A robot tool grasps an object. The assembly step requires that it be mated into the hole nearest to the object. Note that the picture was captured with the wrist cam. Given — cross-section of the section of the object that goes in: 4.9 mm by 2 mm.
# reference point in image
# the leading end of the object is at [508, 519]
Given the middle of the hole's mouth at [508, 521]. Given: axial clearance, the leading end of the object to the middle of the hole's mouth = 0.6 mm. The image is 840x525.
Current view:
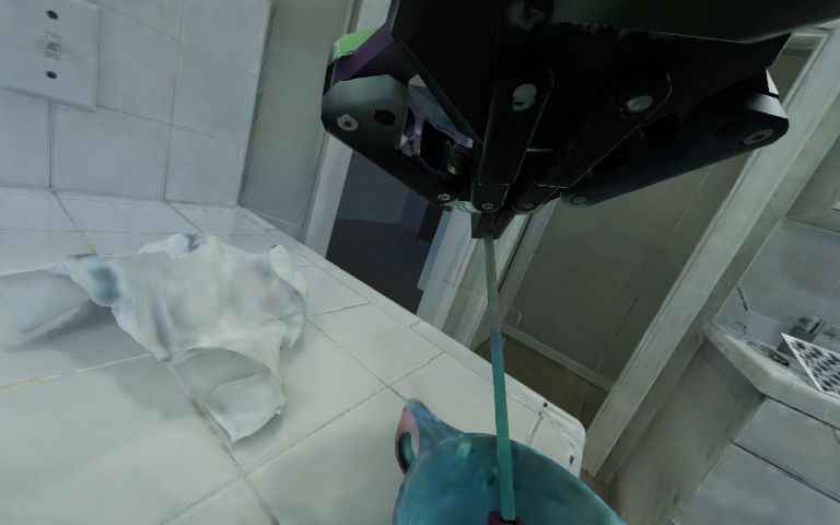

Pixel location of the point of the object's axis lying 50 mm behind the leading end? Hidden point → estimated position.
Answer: [497, 371]

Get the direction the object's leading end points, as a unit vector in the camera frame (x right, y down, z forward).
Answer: [-0.03, 0.90, -0.44]

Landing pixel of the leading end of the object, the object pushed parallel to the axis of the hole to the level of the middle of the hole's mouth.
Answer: [508, 521]

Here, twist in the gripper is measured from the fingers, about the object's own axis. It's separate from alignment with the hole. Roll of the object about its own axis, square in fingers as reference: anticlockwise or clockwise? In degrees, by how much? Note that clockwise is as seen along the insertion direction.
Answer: Unclear from this view: somewhere between 24 degrees clockwise and 11 degrees anticlockwise. A closer look or another angle would help.

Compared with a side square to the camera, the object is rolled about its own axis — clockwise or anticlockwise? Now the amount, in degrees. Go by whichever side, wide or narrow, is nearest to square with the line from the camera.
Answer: Unclear from this view: somewhere between 3 degrees anticlockwise and 37 degrees anticlockwise. I'd look again from closer, or from another side.

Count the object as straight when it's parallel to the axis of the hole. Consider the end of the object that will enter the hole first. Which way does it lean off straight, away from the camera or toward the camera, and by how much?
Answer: Toward the camera, 8°

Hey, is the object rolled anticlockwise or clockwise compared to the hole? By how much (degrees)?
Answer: Can't tell exactly from this view: probably between 13 degrees clockwise and 21 degrees anticlockwise. A closer look or another angle would help.

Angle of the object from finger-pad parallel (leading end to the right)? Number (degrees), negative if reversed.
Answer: 0

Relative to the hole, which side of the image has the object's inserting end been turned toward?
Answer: Right

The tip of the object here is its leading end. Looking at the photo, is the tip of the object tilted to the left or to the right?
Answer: To the right.
